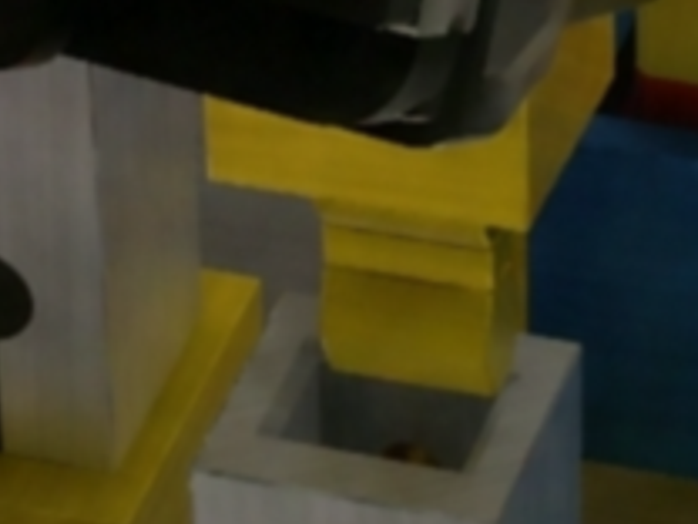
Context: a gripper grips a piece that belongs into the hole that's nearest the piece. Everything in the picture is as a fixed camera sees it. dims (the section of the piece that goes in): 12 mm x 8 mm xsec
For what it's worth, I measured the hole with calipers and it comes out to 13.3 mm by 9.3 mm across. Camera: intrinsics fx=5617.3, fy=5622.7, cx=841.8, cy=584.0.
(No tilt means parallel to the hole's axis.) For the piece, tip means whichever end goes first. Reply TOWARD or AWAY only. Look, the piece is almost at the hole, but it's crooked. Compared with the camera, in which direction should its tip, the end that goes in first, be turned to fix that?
AWAY
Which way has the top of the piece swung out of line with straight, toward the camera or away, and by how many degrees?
Away from the camera, 3.3°
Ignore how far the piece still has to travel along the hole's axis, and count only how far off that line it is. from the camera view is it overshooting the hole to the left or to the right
to the right
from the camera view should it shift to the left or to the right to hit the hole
to the left
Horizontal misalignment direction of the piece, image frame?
right
